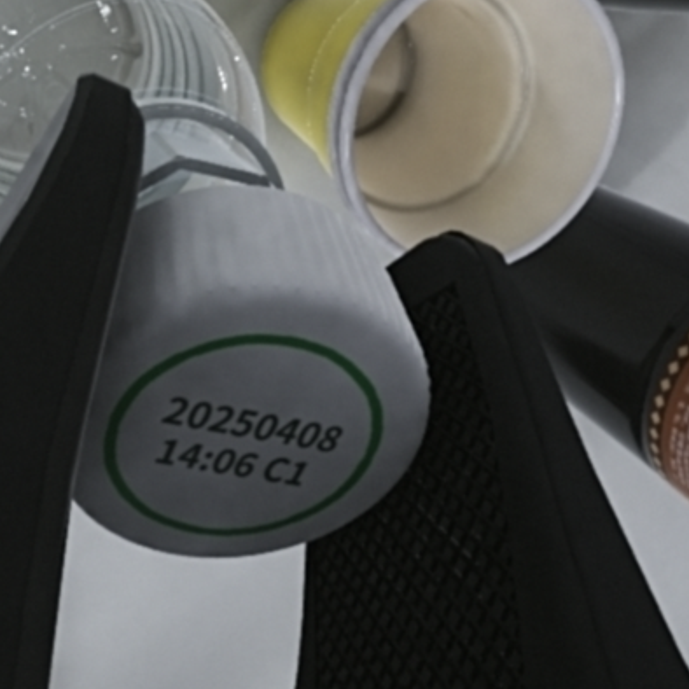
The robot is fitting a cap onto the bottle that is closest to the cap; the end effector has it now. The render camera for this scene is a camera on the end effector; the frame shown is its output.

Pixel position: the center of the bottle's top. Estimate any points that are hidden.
(193, 273)
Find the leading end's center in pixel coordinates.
(224, 328)
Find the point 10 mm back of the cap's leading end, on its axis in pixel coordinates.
(238, 405)
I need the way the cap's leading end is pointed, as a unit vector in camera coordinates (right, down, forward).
[-0.12, -0.54, 0.84]
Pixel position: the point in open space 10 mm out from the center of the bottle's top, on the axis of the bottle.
(220, 312)
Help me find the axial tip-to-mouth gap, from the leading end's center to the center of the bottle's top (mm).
13 mm
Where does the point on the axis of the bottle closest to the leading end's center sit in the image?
(231, 327)
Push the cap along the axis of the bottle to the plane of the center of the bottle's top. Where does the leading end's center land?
(187, 273)
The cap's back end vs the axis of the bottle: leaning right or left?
Left
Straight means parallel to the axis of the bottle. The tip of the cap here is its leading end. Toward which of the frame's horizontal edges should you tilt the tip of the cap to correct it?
Toward the bottom edge
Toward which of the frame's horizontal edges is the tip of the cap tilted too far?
Toward the top edge
